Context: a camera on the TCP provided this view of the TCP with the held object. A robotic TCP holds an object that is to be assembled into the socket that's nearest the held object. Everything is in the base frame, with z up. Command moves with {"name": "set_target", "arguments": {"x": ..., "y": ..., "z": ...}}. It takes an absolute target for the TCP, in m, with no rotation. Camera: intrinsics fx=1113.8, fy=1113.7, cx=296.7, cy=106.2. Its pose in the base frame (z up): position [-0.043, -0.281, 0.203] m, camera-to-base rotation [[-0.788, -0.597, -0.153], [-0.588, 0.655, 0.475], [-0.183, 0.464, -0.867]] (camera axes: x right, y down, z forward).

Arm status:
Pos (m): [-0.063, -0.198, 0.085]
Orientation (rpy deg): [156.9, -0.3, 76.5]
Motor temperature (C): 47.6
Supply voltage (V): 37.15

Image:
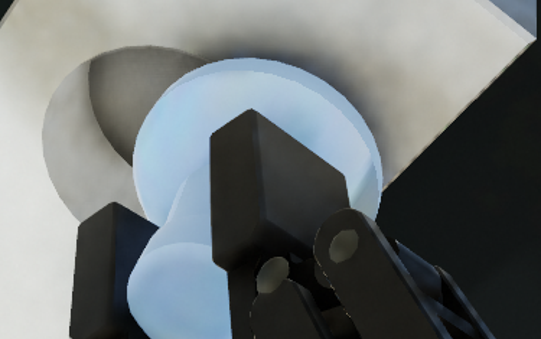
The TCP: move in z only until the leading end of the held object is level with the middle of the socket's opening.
{"name": "set_target", "arguments": {"x": -0.063, "y": -0.198, "z": 0.084}}
